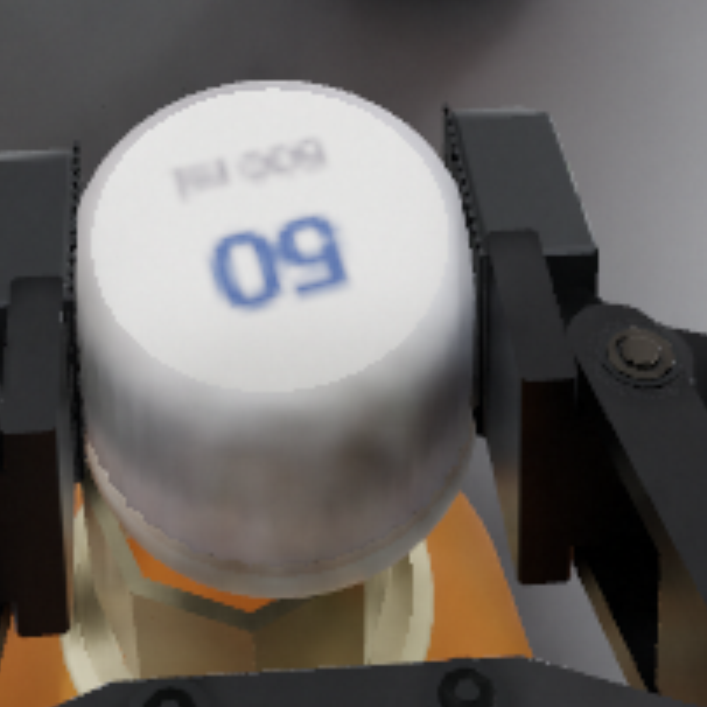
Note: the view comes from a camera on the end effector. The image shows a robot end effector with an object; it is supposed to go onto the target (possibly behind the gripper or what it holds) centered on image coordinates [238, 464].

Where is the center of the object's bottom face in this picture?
[278, 401]
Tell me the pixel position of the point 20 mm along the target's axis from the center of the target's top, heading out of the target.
[230, 320]
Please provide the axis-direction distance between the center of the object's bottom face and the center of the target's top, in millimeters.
8.3
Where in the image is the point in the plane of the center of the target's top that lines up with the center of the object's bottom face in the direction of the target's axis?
[280, 459]
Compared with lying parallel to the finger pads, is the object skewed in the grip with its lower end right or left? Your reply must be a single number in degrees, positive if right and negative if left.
0.2
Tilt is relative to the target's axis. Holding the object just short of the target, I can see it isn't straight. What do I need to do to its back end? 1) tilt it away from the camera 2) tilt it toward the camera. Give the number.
2
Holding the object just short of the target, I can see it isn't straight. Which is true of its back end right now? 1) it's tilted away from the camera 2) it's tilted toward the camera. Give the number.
1
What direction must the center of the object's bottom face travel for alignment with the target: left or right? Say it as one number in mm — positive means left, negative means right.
3.6
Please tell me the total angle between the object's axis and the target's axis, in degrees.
4.1
